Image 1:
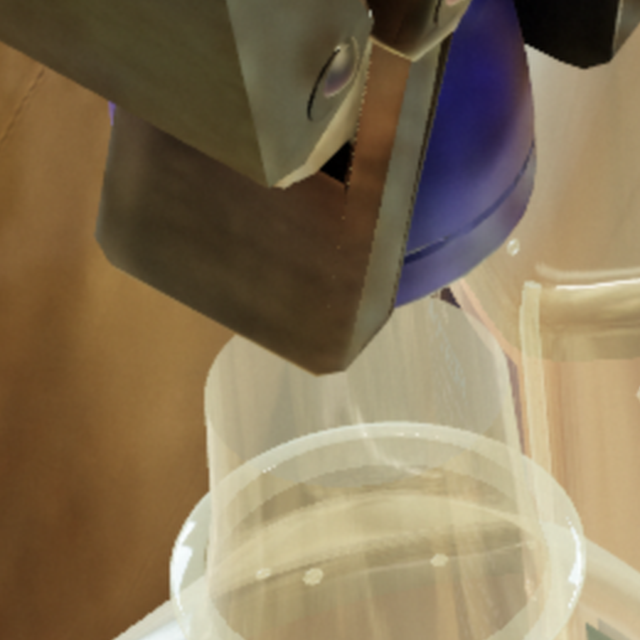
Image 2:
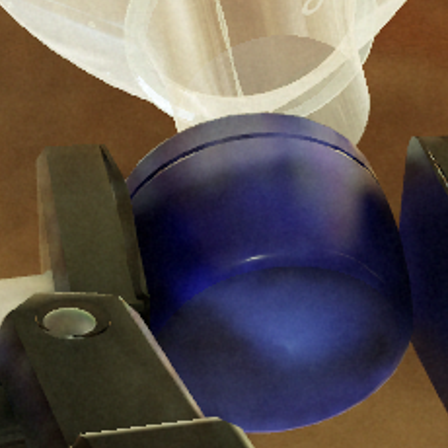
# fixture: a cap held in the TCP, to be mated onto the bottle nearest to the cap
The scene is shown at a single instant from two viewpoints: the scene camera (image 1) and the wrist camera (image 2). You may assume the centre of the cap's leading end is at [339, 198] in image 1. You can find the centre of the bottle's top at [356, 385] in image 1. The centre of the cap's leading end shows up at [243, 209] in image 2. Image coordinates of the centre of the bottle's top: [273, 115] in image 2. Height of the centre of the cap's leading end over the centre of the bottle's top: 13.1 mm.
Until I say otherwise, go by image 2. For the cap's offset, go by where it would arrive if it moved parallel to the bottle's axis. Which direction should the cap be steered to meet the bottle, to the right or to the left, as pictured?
It should be steered to the right.
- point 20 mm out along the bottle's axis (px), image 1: [333, 180]
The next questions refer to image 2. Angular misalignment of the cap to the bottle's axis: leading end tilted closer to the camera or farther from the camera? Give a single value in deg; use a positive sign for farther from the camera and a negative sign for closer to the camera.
-4
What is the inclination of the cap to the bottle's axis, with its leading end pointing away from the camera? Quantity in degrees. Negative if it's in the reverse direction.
-4
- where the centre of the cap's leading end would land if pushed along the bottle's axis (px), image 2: [227, 139]
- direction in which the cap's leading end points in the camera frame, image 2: [-0.02, -0.67, 0.74]
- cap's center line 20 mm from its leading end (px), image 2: [272, 340]
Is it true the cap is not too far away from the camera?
No
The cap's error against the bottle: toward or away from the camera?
Away
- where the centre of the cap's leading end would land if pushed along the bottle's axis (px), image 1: [354, 331]
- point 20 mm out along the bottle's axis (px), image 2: [303, 224]
